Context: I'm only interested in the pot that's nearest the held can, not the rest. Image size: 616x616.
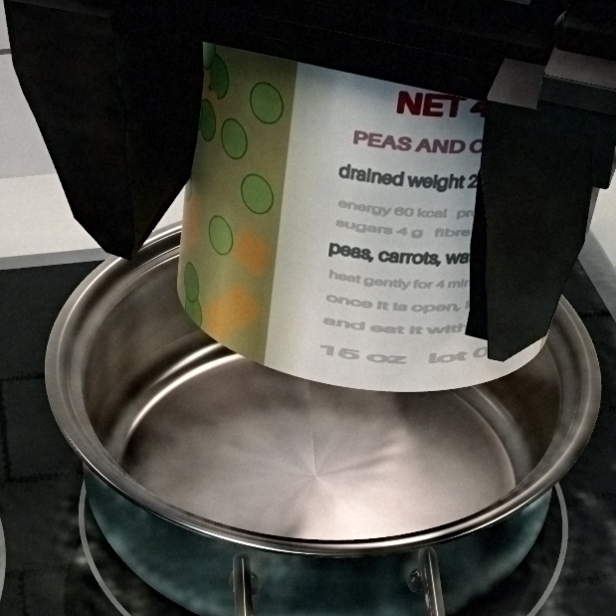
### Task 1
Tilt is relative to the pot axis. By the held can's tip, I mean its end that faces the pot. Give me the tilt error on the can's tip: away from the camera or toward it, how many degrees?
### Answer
Toward the camera, 11°

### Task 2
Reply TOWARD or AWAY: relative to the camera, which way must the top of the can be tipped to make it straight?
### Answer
TOWARD

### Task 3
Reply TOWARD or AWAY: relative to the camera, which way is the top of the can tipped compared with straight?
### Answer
AWAY

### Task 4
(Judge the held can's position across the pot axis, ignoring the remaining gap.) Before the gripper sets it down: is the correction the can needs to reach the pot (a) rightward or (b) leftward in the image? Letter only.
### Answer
b

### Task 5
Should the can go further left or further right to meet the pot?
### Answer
left

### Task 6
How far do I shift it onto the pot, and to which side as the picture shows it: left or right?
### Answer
6.6 mm to the left

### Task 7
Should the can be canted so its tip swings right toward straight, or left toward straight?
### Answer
Right

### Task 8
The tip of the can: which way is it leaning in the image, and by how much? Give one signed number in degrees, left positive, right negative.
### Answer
4°

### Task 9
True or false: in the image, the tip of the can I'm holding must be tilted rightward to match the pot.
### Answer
True

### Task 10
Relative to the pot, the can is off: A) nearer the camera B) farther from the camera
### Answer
A
